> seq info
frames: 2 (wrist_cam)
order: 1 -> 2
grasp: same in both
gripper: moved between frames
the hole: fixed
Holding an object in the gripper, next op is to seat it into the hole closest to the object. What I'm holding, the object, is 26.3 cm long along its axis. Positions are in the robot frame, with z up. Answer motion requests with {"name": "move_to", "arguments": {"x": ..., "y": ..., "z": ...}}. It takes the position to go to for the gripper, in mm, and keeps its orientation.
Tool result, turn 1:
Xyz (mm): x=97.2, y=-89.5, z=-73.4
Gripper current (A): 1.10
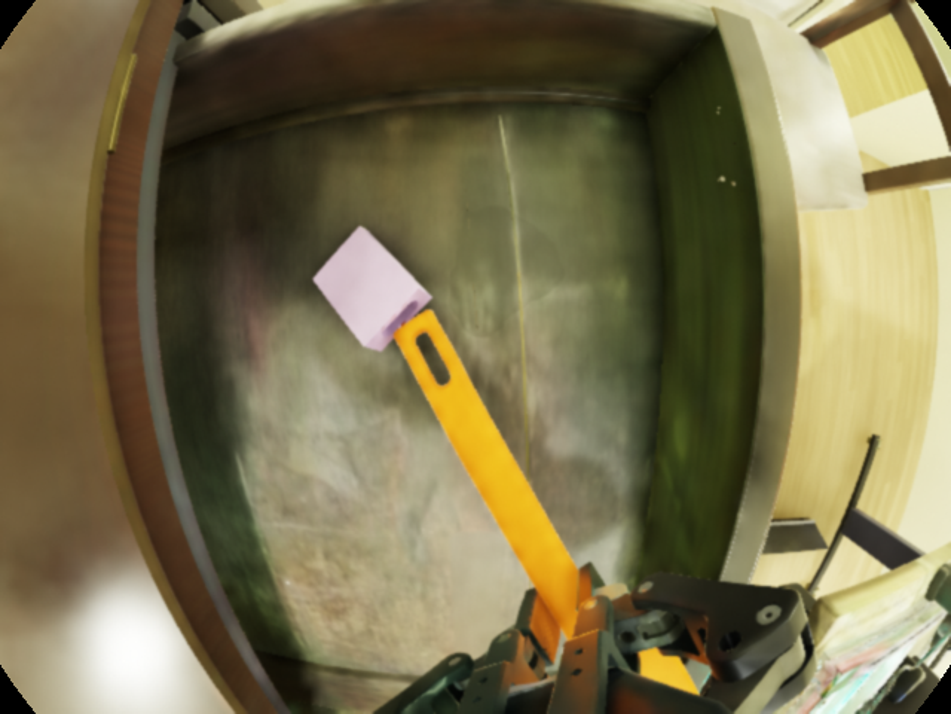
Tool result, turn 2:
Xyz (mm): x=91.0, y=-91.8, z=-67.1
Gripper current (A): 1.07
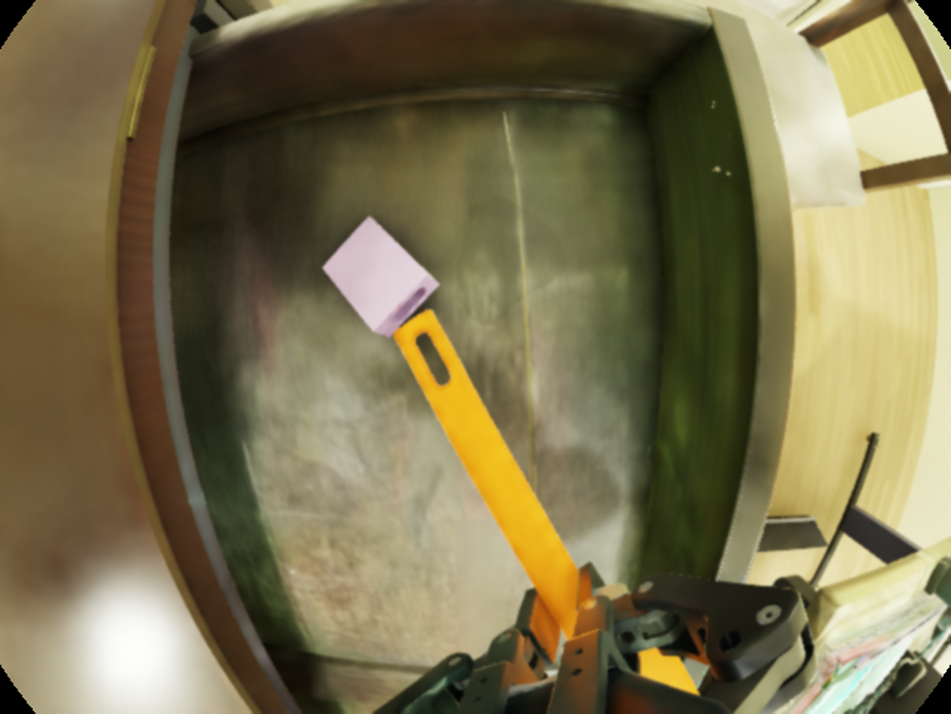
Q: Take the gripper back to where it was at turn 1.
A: {"name": "move_to", "arguments": {"x": 97.2, "y": -89.5, "z": -73.4}}
